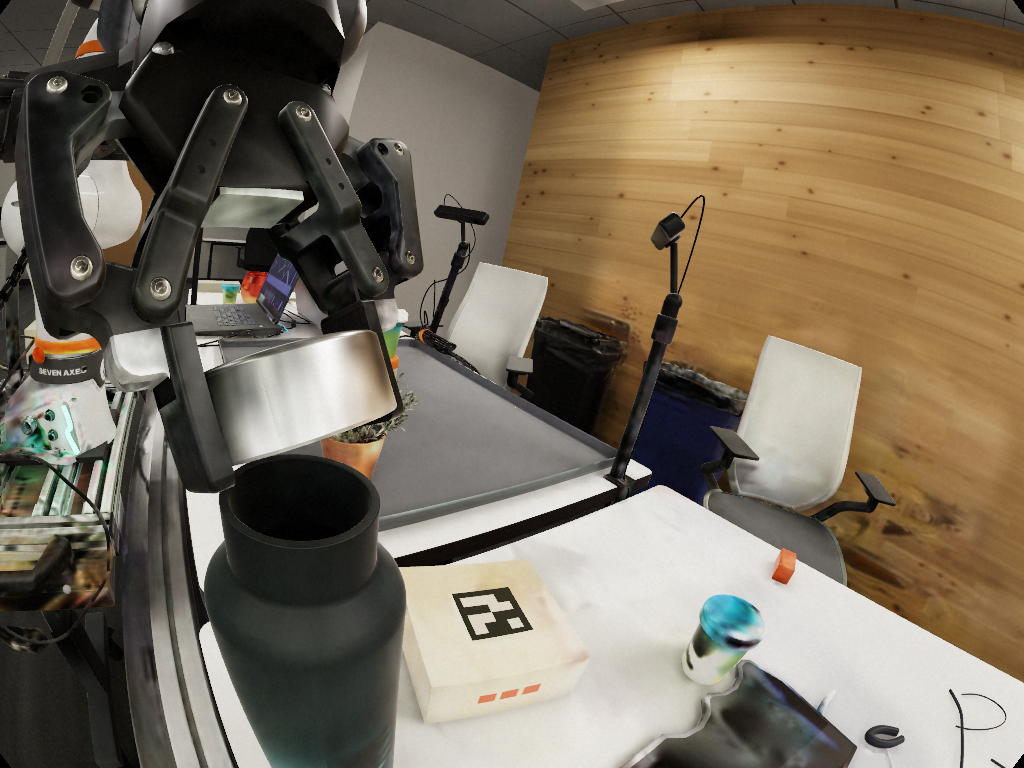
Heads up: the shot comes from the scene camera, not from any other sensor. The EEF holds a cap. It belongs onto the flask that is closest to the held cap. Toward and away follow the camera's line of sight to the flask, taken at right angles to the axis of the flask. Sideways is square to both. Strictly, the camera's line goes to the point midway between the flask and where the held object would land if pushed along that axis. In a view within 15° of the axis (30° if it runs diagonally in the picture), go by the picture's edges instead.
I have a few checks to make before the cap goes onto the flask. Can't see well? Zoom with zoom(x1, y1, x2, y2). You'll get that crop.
zoom(140, 350, 440, 650)
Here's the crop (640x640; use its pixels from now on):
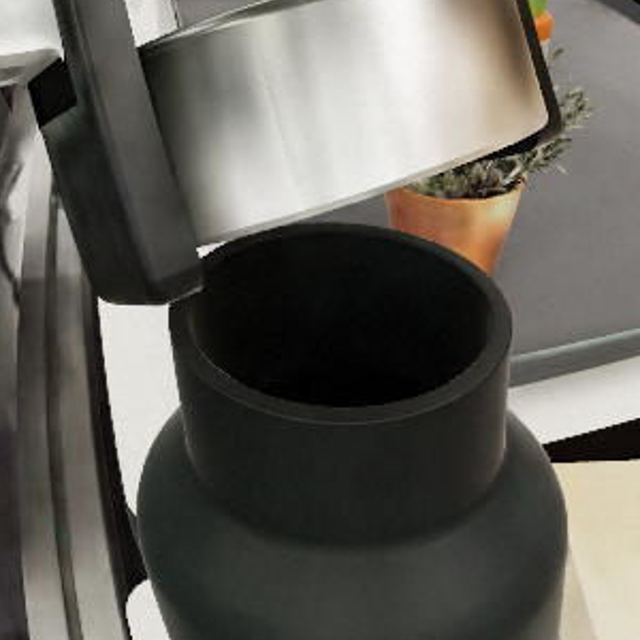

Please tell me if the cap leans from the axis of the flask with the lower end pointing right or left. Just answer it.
right

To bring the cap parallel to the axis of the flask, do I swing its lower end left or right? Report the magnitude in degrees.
left, 19°

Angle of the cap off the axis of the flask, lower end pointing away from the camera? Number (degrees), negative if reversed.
-22
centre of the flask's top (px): (339, 305)
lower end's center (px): (343, 184)
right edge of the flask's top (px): (512, 306)
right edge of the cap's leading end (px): (544, 120)
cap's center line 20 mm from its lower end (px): (299, 33)
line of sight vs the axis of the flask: 56°
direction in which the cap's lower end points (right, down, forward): [0.26, 0.96, 0.09]
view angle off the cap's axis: 86°
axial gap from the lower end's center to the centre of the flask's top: 18.5 mm
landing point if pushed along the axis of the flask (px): (343, 305)
